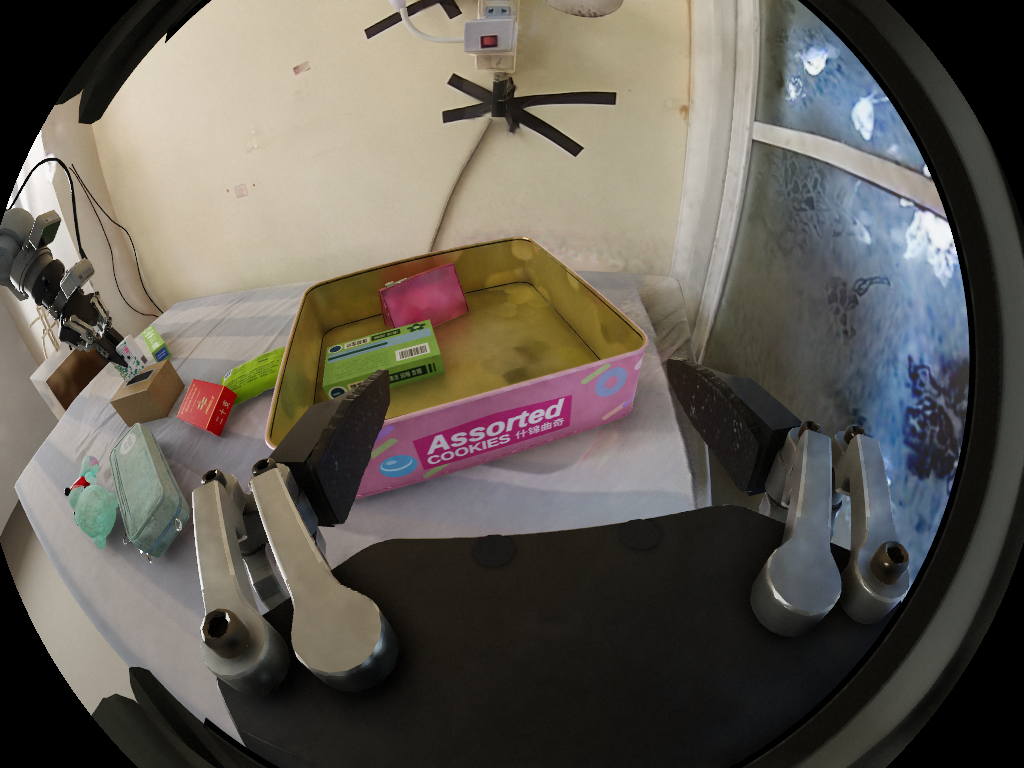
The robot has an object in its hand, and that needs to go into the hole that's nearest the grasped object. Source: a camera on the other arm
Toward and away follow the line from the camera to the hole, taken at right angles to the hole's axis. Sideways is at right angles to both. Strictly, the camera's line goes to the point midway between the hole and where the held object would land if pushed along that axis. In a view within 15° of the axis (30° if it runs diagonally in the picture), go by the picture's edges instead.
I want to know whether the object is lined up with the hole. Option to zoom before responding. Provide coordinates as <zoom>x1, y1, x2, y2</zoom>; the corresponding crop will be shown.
<zoom>90, 320, 190, 420</zoom>
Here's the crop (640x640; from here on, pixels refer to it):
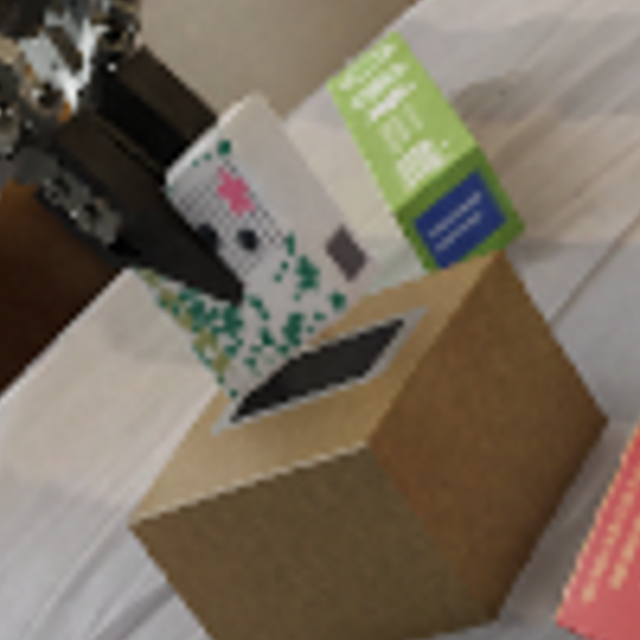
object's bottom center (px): (307, 337)
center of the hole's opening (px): (314, 370)
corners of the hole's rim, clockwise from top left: (267, 365), (408, 315), (366, 375), (226, 423)
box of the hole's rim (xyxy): [226, 315, 408, 423]
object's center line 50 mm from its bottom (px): (179, 165)
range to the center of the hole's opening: 61.4 cm
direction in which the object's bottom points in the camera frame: [0.24, 0.71, 0.66]
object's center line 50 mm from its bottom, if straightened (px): (196, 154)
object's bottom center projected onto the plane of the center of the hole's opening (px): (326, 366)
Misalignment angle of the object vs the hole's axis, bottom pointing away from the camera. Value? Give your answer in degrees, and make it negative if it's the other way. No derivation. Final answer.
-9
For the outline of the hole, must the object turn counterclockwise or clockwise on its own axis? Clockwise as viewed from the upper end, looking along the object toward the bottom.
clockwise
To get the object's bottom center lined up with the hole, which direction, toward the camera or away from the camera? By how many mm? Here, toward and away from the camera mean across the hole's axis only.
Unclear from this view: probably between 8.0 mm toward and 14.0 mm away. I'd look again from closer, or from another side.
